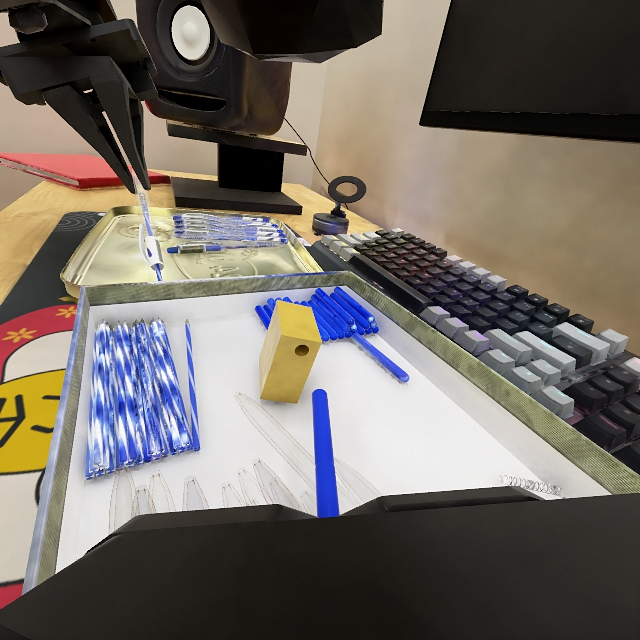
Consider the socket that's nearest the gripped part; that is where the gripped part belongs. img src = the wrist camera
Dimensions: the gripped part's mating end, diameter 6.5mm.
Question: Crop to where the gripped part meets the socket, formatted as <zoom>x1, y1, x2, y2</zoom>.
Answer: <zoom>200, 330, 380, 510</zoom>
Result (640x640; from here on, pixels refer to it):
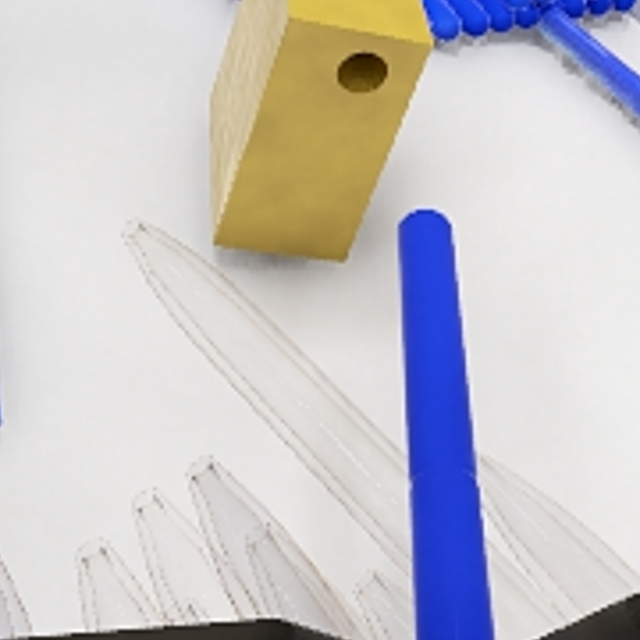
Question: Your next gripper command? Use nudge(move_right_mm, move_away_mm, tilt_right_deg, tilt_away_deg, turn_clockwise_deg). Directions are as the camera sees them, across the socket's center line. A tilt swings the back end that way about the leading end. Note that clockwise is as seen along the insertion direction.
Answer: nudge(-3.4, 1.7, 7, 1, 0)
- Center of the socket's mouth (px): [362, 73]
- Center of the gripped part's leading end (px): [424, 227]
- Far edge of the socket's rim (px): [367, 93]
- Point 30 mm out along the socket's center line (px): [392, 217]
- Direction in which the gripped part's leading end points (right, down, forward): [-0.05, -0.51, 0.86]
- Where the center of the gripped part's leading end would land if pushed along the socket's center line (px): [383, 58]
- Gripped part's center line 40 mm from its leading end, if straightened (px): [500, 542]
